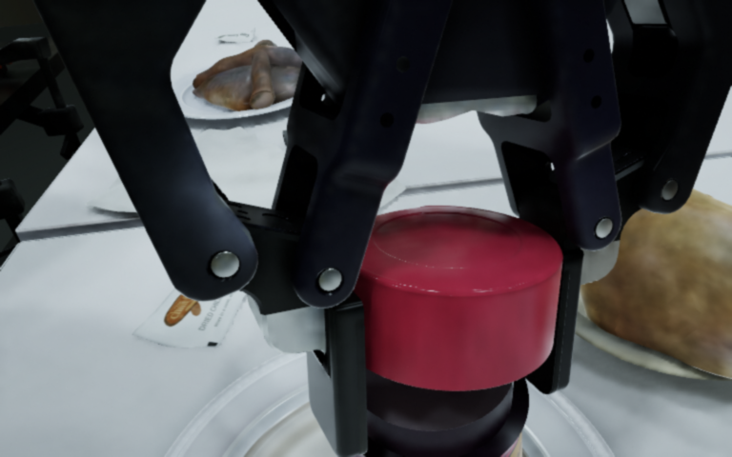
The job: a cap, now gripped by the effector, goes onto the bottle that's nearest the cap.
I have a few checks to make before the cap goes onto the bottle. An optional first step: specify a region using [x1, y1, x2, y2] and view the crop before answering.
[290, 77, 670, 457]
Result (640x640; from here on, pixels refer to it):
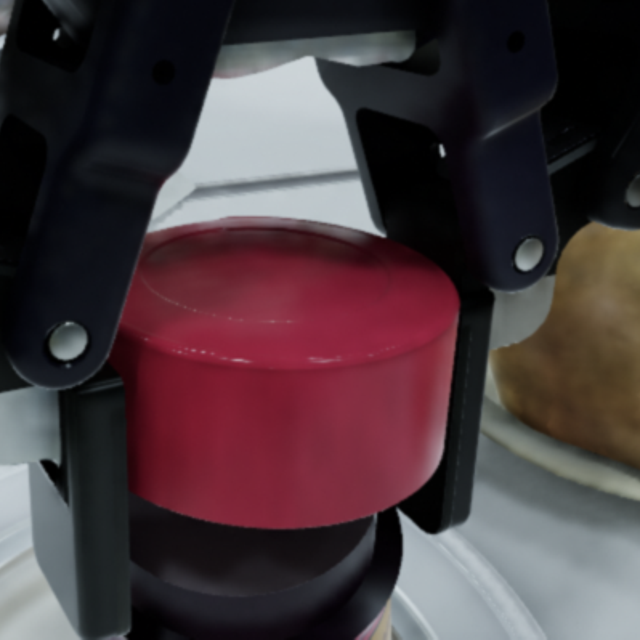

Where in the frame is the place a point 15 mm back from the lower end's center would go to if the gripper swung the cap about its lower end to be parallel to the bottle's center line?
(255, 334)

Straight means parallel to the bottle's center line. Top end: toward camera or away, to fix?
toward

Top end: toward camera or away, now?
away

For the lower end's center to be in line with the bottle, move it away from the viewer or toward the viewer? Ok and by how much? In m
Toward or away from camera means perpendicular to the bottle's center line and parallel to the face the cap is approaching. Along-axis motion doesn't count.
0.0013 m away

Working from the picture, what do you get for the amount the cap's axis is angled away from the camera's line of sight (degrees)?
59

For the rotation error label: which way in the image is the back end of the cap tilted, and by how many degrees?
Right, 3°

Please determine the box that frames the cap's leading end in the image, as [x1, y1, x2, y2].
[77, 339, 441, 530]

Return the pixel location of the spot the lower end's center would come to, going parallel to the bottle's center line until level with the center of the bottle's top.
(256, 479)

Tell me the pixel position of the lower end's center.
(256, 417)

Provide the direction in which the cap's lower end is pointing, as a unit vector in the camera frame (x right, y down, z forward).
[0.01, 0.93, 0.36]

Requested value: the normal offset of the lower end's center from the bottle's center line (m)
0.0038

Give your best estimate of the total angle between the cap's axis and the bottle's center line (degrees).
14
